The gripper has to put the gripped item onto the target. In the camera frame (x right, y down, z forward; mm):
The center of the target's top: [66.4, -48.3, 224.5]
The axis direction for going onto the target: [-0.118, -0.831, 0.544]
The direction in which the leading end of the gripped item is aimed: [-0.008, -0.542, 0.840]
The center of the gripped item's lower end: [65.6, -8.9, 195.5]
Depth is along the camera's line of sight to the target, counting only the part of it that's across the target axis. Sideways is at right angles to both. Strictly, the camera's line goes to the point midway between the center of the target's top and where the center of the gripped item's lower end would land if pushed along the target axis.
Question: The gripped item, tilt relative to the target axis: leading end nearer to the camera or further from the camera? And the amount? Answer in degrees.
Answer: further, 24°
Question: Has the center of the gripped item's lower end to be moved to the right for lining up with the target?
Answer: yes
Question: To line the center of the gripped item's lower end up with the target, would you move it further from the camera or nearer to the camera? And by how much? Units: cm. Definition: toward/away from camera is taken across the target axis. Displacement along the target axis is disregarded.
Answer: further, 0.53 cm
